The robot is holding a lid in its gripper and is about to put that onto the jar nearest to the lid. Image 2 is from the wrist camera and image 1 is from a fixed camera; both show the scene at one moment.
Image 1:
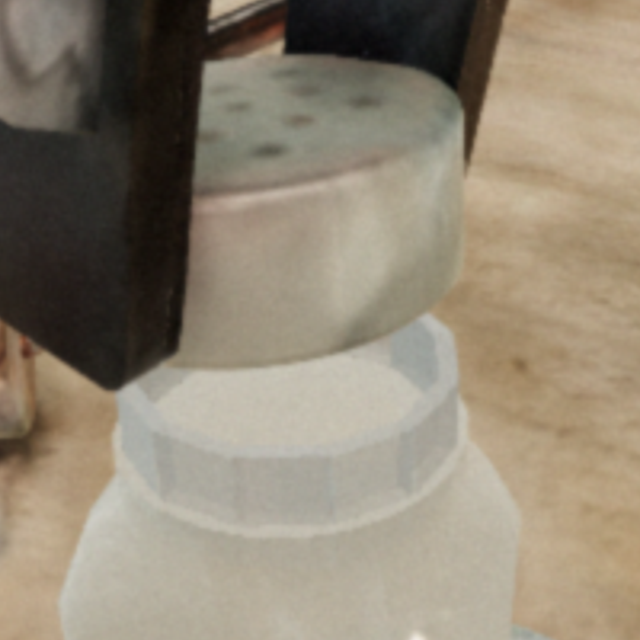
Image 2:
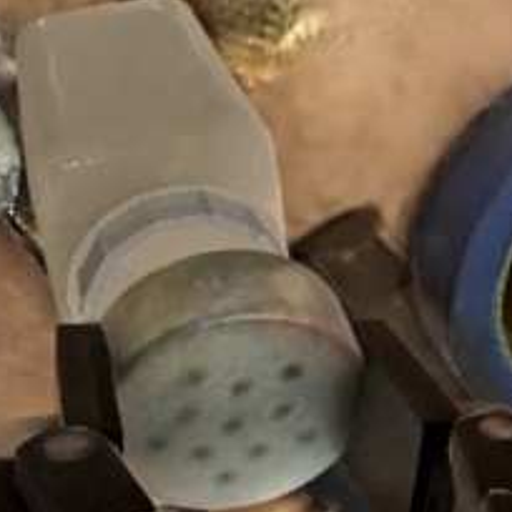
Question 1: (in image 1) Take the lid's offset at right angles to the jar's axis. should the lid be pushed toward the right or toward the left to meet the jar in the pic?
toward the right

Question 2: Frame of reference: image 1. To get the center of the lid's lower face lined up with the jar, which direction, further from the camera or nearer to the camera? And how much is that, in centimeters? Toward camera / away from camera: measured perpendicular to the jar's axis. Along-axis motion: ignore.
further, 0.1 cm

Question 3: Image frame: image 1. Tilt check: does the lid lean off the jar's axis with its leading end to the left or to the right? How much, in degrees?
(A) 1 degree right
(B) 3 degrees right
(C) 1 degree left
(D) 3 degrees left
B

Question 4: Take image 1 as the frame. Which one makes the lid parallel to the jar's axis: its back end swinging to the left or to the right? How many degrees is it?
right, 3 degrees

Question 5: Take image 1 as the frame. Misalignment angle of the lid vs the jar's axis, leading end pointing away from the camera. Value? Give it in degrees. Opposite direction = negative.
-4

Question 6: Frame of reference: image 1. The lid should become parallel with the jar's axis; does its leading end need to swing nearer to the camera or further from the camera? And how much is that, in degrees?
further, 4 degrees

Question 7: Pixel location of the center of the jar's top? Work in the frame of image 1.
(287, 357)

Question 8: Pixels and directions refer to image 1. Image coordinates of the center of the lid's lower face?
(258, 273)

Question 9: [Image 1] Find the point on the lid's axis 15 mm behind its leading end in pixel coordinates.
(241, 122)

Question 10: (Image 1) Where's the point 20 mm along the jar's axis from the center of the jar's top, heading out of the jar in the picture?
(279, 175)

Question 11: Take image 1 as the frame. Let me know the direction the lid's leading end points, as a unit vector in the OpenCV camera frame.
[0.07, 0.82, 0.56]

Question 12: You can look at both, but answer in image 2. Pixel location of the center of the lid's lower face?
(216, 352)

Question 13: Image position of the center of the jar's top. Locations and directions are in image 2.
(189, 310)

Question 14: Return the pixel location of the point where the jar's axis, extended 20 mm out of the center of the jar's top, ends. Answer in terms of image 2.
(214, 383)

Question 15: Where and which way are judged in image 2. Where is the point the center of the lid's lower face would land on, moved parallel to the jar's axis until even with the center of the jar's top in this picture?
(204, 316)

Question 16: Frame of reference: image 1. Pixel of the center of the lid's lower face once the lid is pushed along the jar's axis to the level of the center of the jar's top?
(263, 364)

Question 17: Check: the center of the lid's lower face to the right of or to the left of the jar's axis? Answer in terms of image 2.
right

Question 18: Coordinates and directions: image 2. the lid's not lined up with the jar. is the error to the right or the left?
to the right

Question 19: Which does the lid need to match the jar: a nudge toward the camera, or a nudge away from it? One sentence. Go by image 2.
It needs a nudge toward the camera.

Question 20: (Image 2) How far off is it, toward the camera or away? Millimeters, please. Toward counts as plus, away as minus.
-2 mm
